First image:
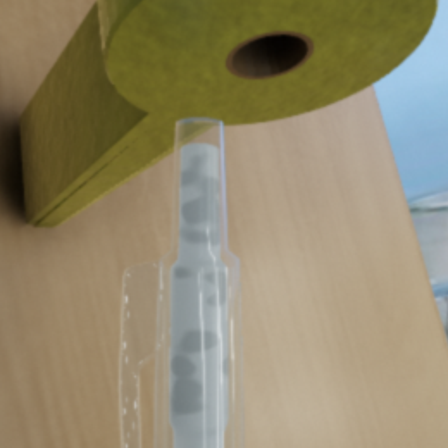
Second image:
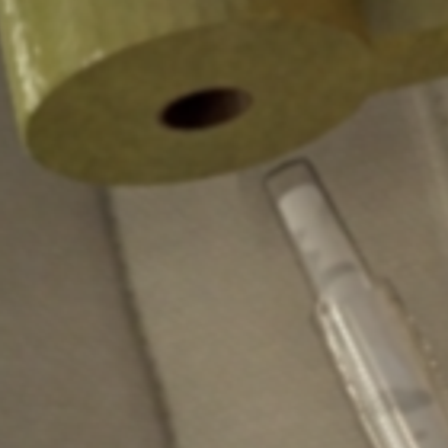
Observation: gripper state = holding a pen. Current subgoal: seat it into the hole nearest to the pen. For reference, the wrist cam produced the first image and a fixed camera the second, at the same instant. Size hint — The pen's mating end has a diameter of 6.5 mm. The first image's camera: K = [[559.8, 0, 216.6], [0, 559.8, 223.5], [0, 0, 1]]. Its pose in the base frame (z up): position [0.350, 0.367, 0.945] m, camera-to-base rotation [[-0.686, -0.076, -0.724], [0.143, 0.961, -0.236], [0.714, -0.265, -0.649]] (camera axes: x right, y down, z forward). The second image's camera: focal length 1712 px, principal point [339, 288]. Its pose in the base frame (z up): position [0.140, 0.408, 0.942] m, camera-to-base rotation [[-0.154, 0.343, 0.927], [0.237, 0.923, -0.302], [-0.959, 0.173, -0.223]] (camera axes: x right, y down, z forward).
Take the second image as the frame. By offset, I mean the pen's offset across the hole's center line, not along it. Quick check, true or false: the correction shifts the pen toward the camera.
True
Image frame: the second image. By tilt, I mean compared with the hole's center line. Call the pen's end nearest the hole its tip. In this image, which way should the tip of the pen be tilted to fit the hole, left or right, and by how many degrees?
Right, 11.8 degrees
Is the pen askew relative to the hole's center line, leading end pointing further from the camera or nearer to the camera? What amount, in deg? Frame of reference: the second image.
1.6° nearer
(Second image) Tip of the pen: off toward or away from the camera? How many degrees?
Toward, 1.6°
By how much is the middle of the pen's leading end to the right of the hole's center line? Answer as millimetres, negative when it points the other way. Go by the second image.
7
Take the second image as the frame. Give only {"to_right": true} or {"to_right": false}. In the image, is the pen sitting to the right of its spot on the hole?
{"to_right": true}
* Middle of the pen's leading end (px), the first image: [199, 121]
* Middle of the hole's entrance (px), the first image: [269, 56]
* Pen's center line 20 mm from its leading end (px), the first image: [199, 294]
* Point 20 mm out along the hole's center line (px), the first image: [300, 221]
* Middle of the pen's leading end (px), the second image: [284, 170]
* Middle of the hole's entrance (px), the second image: [204, 109]
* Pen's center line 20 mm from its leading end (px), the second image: [366, 333]
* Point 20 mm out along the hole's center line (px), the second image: [246, 287]
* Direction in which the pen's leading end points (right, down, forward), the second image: [-0.43, -0.86, 0.26]
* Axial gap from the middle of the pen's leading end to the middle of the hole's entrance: 6 mm
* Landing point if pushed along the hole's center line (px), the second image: [271, 119]
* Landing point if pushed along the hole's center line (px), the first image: [192, 74]
